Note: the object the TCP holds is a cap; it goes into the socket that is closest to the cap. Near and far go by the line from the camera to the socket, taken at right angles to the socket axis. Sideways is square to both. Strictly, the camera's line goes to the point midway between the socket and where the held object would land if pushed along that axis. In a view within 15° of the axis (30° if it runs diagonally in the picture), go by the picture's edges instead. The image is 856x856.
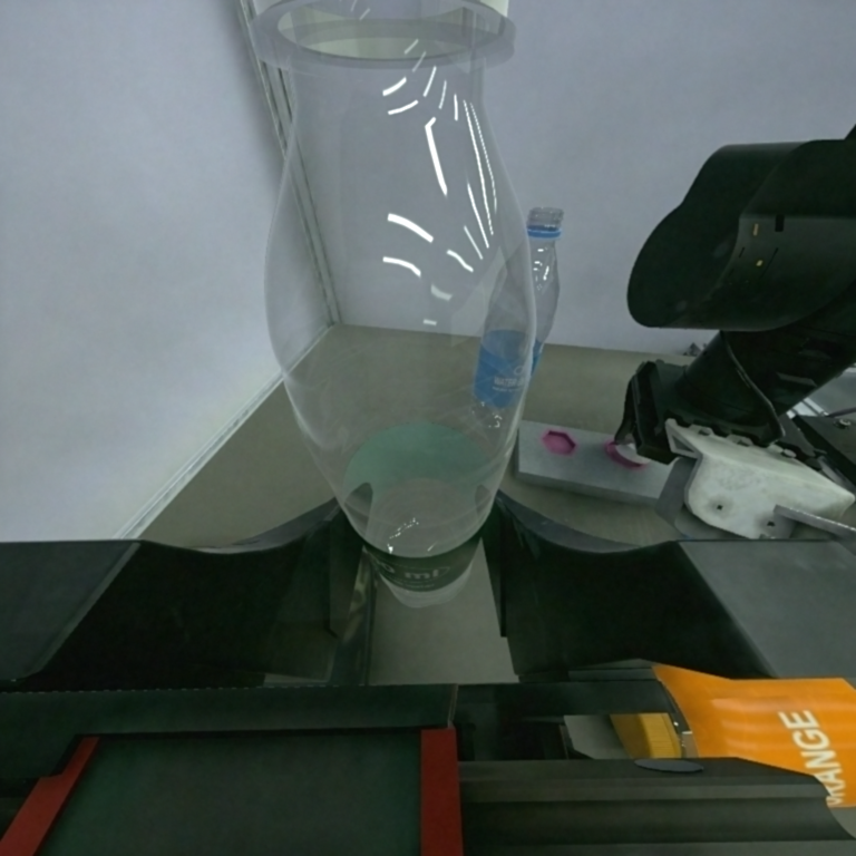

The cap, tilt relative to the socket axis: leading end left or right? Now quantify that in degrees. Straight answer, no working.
5° right

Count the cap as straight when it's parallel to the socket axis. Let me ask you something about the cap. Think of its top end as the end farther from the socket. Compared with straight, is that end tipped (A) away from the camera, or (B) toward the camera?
A

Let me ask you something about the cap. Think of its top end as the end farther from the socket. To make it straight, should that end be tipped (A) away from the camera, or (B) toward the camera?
B

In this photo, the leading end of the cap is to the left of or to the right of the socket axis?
right

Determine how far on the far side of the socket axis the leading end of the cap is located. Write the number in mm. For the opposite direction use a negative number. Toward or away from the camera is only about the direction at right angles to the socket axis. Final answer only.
-1

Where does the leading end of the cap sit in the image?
(632, 452)

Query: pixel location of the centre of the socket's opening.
(625, 453)

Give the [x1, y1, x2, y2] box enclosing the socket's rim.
[607, 440, 644, 467]

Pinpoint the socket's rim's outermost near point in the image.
(617, 461)

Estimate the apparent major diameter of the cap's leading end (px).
37

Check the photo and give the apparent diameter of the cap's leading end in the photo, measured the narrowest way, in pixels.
15

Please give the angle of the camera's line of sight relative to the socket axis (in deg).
51

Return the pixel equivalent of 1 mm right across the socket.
1.1

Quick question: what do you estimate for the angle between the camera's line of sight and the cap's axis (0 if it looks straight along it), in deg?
62

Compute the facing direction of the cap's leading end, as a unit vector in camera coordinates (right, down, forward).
[-0.09, 0.79, 0.60]

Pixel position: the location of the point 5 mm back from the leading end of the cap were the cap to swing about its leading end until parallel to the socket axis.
(635, 450)

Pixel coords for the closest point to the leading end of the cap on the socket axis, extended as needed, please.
(628, 450)

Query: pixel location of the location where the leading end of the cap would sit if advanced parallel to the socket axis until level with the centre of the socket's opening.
(629, 456)
